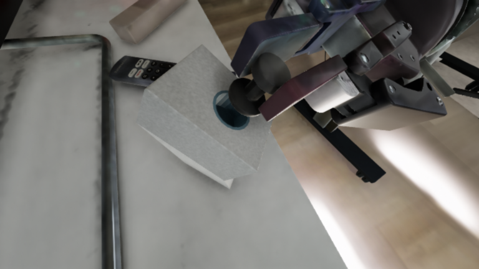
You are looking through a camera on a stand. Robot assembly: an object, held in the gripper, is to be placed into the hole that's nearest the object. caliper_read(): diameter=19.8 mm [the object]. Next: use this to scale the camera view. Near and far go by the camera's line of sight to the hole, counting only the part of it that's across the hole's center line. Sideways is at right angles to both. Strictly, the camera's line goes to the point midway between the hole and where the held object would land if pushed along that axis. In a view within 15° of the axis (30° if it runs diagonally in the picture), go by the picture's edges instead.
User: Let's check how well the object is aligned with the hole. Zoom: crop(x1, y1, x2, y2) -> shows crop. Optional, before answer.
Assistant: crop(190, 20, 310, 140)
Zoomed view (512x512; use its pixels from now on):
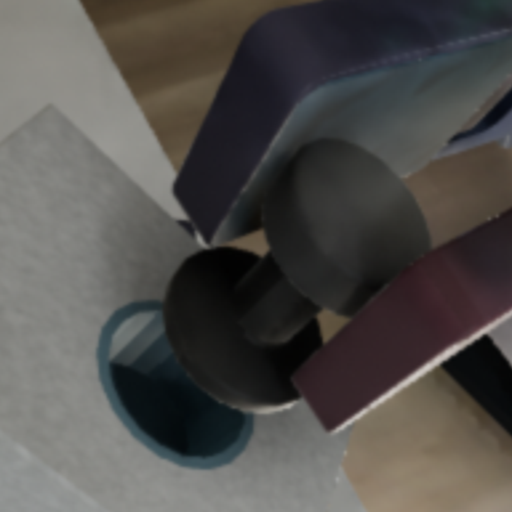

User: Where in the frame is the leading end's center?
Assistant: (238, 335)

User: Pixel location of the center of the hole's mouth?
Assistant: (181, 382)

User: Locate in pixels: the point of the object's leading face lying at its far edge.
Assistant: (284, 297)

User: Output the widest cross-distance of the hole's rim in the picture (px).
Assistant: 164

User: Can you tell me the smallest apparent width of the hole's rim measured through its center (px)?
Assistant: 113

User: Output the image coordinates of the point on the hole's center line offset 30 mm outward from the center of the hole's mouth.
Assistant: (357, 236)

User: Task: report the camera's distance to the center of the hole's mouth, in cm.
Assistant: 8.7 cm

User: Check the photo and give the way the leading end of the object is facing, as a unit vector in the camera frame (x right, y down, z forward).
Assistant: [-0.47, 0.31, 0.82]

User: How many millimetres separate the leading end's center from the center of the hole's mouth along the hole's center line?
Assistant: 12.1 mm

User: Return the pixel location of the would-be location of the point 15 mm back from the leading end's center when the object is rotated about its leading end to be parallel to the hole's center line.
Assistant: (333, 257)

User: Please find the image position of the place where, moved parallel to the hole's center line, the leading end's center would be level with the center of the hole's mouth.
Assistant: (179, 384)

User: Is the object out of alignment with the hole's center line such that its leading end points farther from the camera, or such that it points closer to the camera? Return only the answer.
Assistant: Farther

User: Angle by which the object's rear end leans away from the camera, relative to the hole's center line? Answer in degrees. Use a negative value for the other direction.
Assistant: -7.9

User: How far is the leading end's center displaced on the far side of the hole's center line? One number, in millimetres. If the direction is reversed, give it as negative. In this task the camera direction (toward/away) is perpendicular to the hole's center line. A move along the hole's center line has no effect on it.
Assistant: -0.5
